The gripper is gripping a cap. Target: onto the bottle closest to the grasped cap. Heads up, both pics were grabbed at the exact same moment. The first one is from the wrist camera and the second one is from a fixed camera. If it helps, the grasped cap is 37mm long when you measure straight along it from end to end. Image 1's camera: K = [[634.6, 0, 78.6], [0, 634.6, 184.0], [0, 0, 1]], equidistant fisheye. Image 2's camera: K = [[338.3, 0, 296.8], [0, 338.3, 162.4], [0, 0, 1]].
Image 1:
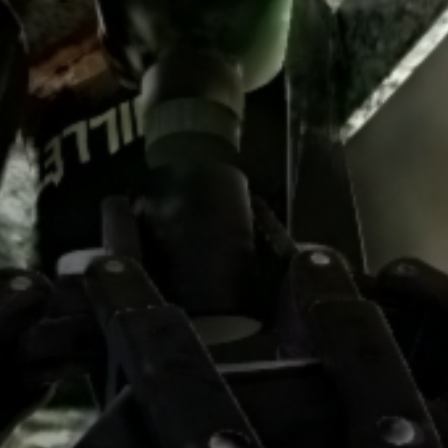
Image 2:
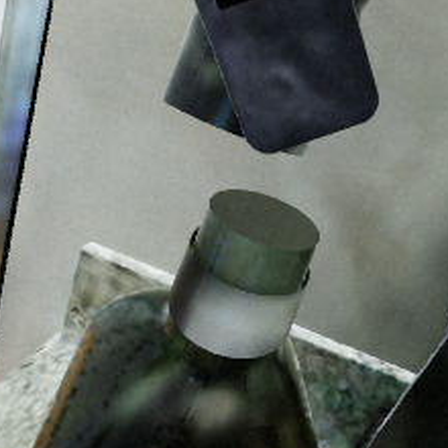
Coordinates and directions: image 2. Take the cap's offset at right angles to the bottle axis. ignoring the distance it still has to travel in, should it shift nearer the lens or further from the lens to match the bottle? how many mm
further from the lens, 4 mm
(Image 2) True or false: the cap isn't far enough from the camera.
True
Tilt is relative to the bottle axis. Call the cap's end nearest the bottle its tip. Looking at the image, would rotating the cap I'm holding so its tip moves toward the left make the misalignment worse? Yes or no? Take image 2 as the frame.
Yes
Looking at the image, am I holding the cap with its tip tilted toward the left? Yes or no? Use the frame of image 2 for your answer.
Yes
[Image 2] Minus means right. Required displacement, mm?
-13 mm
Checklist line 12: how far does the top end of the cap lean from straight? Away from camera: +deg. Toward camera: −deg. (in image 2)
7°
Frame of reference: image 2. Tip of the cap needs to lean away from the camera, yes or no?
Yes
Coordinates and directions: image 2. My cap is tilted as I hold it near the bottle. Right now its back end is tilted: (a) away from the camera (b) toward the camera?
a
